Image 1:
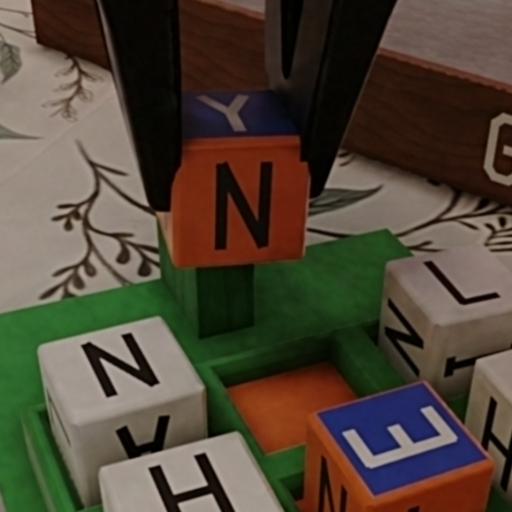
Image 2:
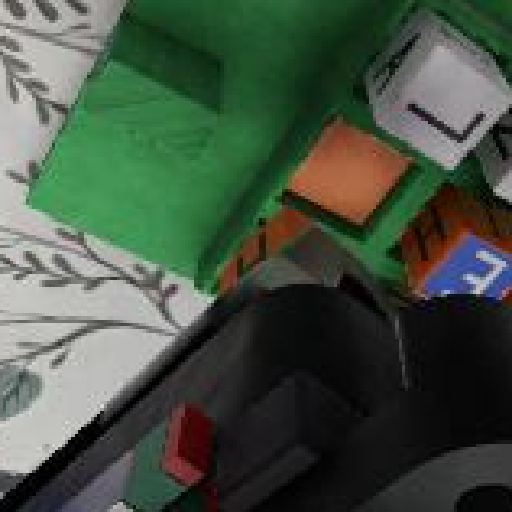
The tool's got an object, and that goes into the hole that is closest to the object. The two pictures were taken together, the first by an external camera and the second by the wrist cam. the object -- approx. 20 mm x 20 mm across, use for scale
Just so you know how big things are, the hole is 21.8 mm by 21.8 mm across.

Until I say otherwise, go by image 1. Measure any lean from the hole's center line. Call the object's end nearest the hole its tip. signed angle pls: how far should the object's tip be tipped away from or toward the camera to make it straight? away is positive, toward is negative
+3°
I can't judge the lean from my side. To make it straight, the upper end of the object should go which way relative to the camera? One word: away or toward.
toward
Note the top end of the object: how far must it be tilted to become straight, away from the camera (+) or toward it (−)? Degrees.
-3°
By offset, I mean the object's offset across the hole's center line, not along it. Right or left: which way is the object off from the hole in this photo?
It's off to the left.
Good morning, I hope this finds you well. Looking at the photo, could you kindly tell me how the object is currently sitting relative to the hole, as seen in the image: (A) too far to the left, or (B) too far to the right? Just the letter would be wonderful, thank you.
A
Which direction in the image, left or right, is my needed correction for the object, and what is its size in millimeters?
Right, 12.1 mm
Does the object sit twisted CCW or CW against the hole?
It sits twisted 10° CW.
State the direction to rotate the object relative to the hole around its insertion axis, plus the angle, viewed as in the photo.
counterclockwise, 10°
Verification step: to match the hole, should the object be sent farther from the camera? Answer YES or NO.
NO
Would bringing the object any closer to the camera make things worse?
No
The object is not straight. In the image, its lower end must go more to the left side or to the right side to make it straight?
right
